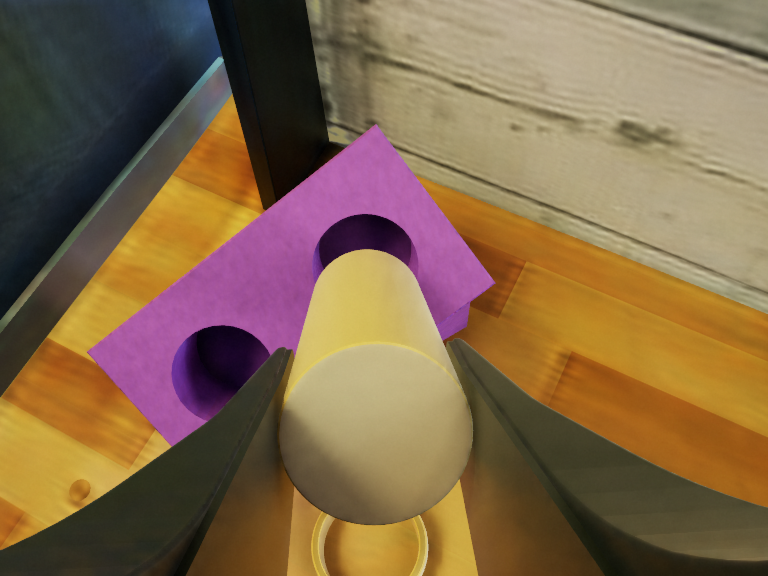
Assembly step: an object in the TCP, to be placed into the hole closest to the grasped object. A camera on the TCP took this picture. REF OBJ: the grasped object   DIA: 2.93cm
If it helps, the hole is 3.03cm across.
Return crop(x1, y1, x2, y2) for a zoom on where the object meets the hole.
crop(150, 100, 540, 490)
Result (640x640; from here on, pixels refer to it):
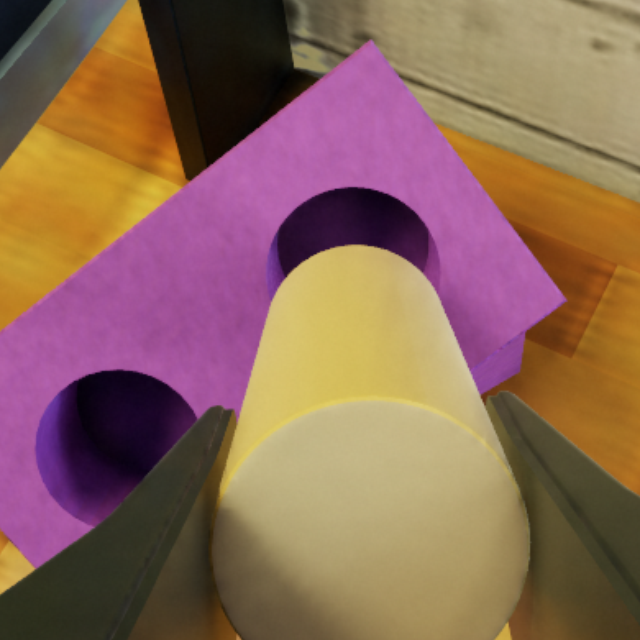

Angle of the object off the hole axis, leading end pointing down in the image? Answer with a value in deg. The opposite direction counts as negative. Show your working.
Leading end at (356, 333)
50 mm back along its center line: (361, 422)
If it were straight, that would be at (357, 424)
The difference has a component of 2.0 px up in the image
At about 7.81 px/mm, that's 2.0 / 7.81 = 0.3 mm
Its back end leans asin(0.3 / 50) = 0° that way
Final answer: 0

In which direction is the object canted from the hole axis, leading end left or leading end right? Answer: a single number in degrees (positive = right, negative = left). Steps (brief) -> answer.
Leading end at (356, 333)
50 mm back along its center line: (361, 422)
If it were straight, that would be at (357, 424)
The difference has a component of 4.4 px right
At about 8.14 px/mm, that's 4.4 / 8.14 = 0.5 mm
Its back end leans asin(0.5 / 50) = 1° that way, so its leading end points left
Final answer: -1

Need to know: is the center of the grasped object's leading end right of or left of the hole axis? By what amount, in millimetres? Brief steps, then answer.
Leading end at (356, 333), hole at (353, 274)
Gap along the axis ≈ 14.6 mm
Pushed straight in, it lands at (355, 314)
Its miss has a component of 2.2 px right
Scale that way ≈ 5.74 px/mm
Offset = 2.2 / 5.74 = 0.4 mm
Final answer: right, 0.4 mm

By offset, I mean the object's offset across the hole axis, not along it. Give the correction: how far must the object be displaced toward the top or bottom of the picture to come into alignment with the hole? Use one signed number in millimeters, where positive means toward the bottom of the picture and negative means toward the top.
-7.2 mm

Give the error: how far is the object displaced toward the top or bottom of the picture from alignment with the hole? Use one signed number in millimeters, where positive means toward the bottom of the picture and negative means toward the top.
+7.2 mm
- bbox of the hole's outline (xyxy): [266, 187, 440, 358]
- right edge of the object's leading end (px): (445, 332)
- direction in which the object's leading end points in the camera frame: [-0.04, -0.20, 0.98]
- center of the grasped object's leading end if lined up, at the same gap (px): (353, 290)
